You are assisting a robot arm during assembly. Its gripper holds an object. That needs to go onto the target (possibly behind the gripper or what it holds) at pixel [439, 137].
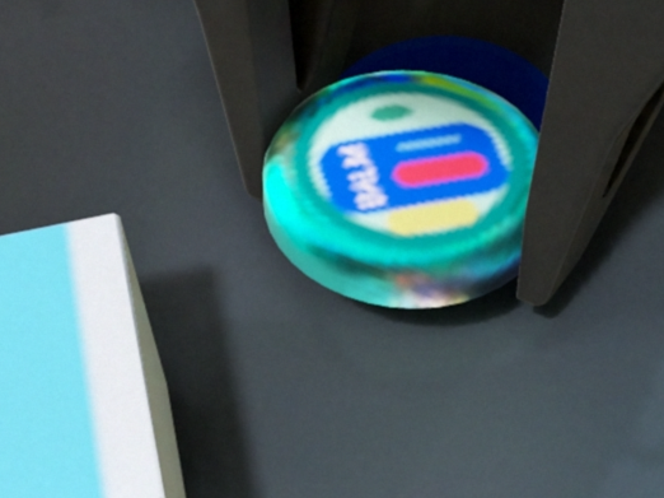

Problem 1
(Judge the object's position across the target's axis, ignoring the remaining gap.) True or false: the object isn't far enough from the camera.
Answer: True
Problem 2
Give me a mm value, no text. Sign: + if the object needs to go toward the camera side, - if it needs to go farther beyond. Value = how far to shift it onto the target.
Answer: -14.8
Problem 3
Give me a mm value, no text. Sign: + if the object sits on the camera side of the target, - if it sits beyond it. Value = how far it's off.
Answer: 14.8
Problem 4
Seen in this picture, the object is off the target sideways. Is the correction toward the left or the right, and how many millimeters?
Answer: Toward the right, 4.6 mm
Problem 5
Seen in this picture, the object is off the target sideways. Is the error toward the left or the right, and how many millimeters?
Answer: Toward the left, 4.6 mm
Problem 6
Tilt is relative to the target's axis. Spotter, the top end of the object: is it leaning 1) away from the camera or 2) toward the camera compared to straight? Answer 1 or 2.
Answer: 1
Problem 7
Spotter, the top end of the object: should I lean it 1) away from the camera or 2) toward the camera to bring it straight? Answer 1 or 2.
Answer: 2
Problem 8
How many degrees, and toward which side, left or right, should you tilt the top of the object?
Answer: 5 degrees, left
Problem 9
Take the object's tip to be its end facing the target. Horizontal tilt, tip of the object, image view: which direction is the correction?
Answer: Right
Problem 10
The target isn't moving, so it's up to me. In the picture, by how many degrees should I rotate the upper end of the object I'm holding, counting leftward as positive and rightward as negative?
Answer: 5°
